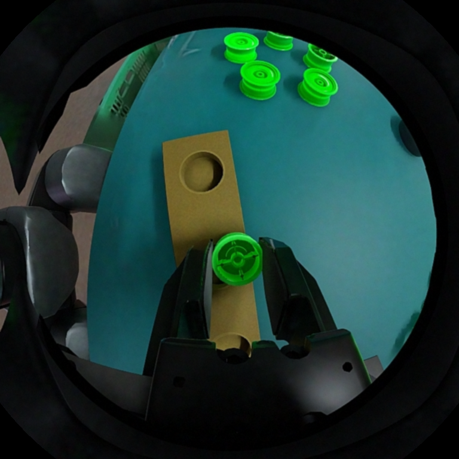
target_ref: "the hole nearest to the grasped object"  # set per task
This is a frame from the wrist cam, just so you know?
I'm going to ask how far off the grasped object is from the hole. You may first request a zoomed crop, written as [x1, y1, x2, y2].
[160, 200, 290, 330]
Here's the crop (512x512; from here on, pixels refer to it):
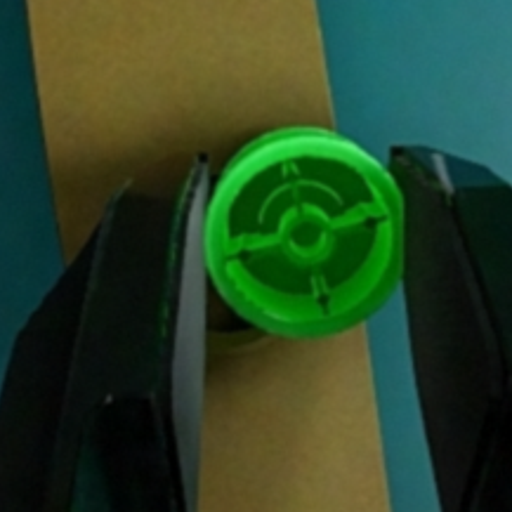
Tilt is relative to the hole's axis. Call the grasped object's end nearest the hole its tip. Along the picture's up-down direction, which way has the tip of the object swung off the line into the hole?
Upward
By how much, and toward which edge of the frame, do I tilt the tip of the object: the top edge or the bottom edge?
4.7° toward the bottom edge
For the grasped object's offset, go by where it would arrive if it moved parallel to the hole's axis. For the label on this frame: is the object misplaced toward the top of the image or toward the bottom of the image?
Top
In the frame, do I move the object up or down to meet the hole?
down
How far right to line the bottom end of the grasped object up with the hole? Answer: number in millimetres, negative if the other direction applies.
-12.3
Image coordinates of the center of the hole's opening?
[220, 263]
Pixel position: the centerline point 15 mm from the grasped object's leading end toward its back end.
[307, 239]
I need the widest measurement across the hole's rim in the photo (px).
175 px
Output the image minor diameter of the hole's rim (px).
170 px
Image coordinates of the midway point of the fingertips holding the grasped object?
[303, 170]
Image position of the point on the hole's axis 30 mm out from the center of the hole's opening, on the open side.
[202, 305]
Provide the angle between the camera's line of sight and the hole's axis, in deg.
10.4°
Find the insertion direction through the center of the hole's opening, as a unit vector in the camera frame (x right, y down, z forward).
[0.00, 0.02, 1.00]
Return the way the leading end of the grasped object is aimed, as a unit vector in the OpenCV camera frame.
[-0.02, -0.06, 1.00]
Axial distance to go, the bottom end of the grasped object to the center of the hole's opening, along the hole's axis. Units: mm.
Can't tell exactly when looking along the axis: roughly 2 to 15 mm. A side view would help.
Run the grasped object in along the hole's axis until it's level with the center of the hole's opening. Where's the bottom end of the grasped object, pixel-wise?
[300, 213]
